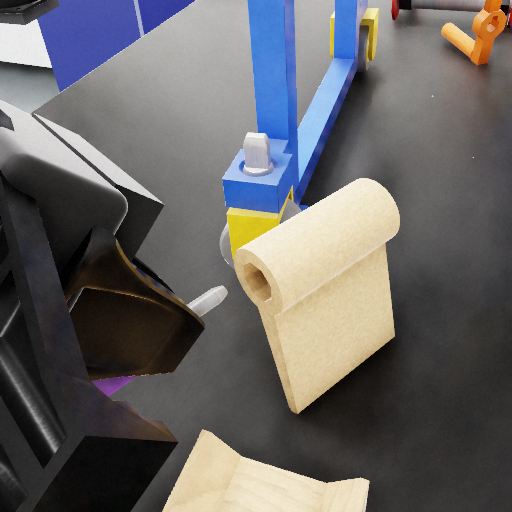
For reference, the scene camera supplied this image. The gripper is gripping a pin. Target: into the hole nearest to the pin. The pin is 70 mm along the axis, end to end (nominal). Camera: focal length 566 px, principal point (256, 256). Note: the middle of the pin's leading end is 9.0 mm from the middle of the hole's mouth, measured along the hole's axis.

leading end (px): (225, 289)
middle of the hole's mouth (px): (257, 282)
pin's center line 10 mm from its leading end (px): (202, 304)
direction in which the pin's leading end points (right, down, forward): [0.77, -0.52, 0.37]
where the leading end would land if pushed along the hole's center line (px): (244, 277)
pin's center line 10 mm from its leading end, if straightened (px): (202, 303)

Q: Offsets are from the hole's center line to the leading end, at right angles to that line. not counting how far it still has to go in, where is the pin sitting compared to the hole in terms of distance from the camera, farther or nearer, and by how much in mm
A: farther, 7.1 mm

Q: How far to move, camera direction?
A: 7.1 mm toward the camera.

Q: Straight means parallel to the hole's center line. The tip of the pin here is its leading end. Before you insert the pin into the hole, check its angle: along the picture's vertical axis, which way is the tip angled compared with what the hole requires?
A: Up

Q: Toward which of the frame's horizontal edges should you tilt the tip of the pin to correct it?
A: Toward the bottom edge

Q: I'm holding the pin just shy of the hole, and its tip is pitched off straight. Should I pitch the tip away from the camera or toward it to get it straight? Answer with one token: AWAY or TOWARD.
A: AWAY

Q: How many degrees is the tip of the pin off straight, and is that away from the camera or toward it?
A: 5°, toward the camera

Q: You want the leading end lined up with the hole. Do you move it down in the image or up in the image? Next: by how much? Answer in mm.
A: down, 3.9 mm

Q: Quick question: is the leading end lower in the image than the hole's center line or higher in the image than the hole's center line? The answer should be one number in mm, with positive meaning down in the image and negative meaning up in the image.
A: -3.9
